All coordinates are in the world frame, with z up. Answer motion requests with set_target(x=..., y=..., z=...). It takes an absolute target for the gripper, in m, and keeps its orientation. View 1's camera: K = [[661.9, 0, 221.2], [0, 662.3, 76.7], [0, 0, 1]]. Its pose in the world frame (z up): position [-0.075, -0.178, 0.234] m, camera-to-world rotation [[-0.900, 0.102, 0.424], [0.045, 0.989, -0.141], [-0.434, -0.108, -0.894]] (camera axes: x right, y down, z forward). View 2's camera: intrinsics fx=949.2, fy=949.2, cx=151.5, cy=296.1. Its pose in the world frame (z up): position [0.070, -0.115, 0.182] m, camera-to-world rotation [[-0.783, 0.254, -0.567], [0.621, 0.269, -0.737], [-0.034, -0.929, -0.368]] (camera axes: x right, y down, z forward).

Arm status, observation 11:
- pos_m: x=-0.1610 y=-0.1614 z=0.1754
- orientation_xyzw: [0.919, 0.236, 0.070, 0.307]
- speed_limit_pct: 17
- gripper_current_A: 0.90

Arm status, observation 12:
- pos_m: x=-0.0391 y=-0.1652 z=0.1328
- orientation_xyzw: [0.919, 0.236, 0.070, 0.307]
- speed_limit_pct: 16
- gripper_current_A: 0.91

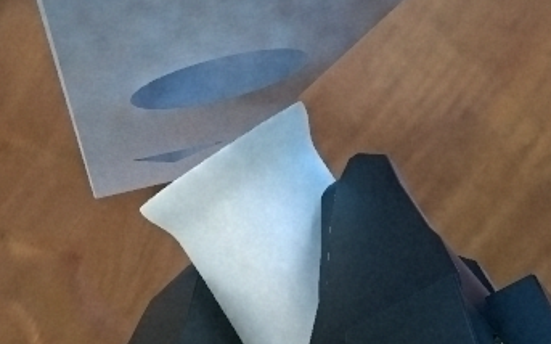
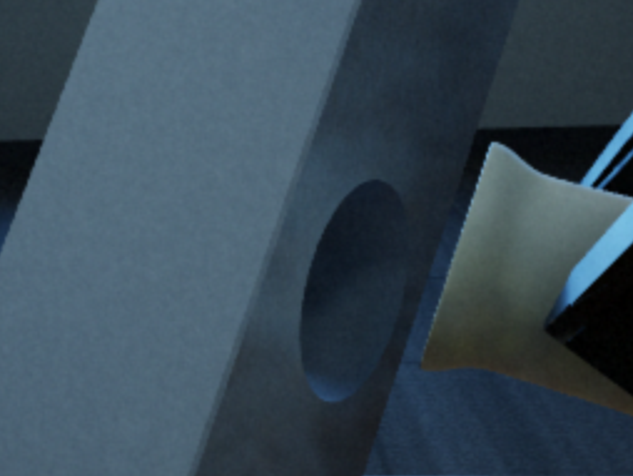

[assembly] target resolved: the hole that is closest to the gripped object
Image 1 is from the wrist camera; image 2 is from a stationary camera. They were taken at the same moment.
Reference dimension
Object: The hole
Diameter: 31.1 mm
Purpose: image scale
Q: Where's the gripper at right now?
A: x=-0.0391 y=-0.1652 z=0.1328
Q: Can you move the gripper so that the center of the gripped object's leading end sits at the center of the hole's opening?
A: set_target(x=-0.0360, y=-0.1778, z=0.1252)
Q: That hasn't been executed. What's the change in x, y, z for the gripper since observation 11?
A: x=0.1219 y=-0.0038 z=-0.0426
